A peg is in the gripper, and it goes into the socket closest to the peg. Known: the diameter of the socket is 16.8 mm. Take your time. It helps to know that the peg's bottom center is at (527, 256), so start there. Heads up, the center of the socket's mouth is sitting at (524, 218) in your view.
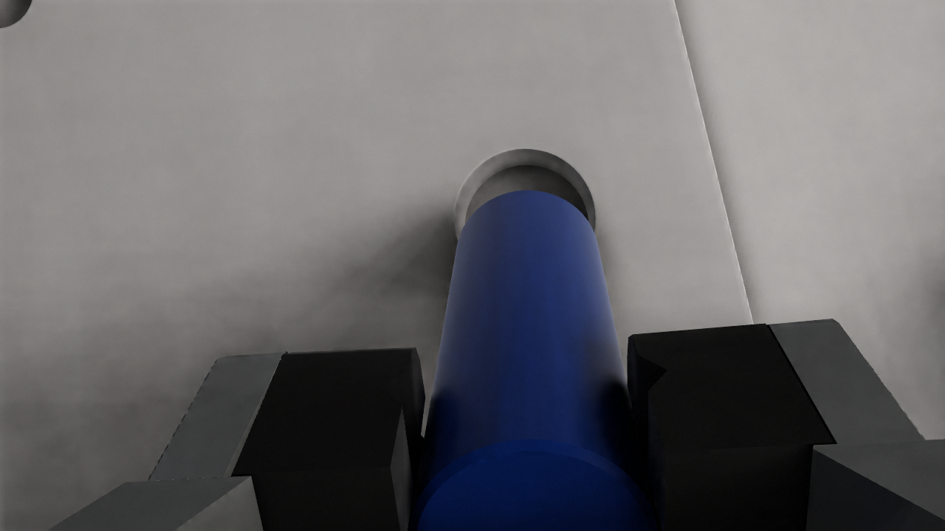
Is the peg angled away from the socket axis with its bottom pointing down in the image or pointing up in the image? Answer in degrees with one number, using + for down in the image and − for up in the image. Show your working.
Bottom at (527, 256)
30 mm back along its center line: (529, 394)
If it were straight, that would be at (520, 242)
The difference has a component of 153.3 px down in the image
At about 12.18 px/mm, that's 153.3 / 12.18 = 12.6 mm
Its tail end leans asin(12.6 / 30) = 25° that way, so its bottom points up in the image
Answer: -25
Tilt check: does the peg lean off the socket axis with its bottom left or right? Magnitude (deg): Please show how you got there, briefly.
Bottom at (527, 256)
30 mm back along its center line: (529, 394)
If it were straight, that would be at (520, 242)
The difference has a component of 7.9 px right
At about 12.19 px/mm, that's 7.9 / 12.19 = 0.6 mm
Its tail end leans asin(0.6 / 30) = 1° that way, so its bottom points left
Answer: left, 1°
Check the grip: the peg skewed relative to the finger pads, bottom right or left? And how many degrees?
right, 1°
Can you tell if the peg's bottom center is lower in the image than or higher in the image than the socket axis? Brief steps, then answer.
Bottom at (527, 256), socket at (524, 218)
Gap along the axis ≈ 6.3 mm
Pushed straight in, it lands at (527, 258)
Its miss has a component of 39.7 px down in the image
Scale that way ≈ 8.27 px/mm
Offset = 39.7 / 8.27 = 4.8 mm
Answer: lower
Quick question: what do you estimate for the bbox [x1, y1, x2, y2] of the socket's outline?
[454, 149, 594, 288]
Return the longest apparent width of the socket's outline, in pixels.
140 px
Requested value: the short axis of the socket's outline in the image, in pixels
138 px
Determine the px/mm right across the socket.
8.3
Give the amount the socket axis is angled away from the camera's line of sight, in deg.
5°
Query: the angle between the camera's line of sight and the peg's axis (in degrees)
23°
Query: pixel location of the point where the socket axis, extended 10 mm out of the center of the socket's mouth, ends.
(522, 211)
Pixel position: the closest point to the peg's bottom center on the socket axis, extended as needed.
(523, 214)
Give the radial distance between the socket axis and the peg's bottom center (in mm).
4.8 mm
